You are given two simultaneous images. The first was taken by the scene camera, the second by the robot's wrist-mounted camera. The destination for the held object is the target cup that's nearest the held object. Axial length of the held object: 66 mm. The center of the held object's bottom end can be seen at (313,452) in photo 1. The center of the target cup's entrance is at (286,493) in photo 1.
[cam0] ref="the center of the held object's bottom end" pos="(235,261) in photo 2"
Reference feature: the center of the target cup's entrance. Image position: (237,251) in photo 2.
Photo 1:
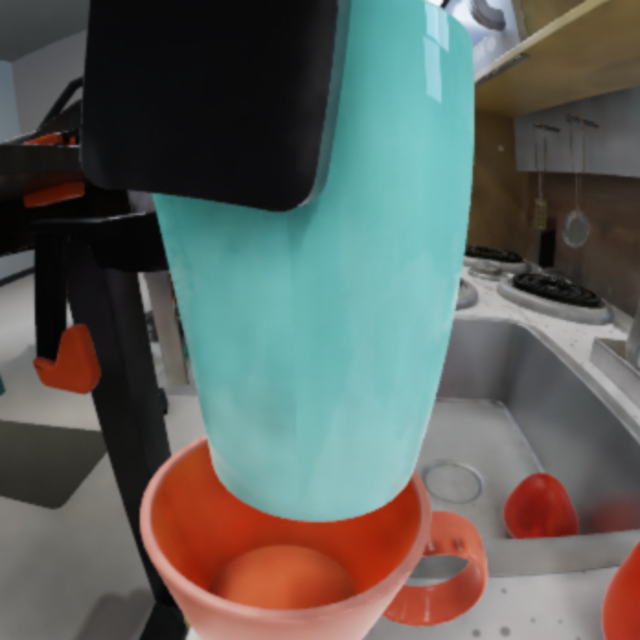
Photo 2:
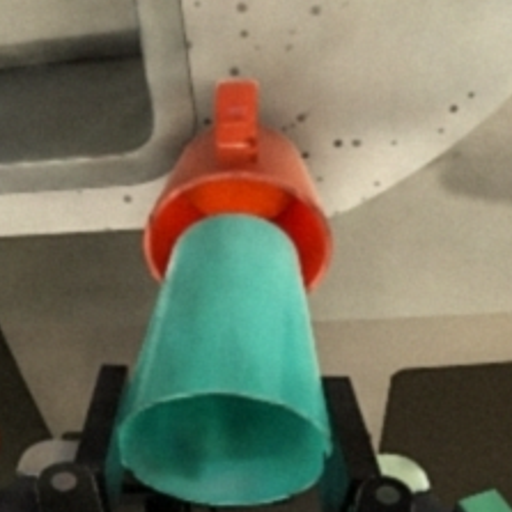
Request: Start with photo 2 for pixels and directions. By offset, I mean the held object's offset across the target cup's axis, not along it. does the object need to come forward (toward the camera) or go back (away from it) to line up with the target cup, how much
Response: back, 5 mm
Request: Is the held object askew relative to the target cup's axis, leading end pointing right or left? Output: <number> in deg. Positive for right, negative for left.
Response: 0
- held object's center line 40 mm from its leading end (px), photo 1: (312,221)
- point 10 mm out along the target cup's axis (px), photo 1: (286,452)
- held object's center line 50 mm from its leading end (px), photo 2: (227,401)
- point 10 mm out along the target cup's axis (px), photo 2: (236,273)
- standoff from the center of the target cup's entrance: 10 mm
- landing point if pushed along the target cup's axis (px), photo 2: (236,239)
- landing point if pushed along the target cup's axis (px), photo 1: (311,495)
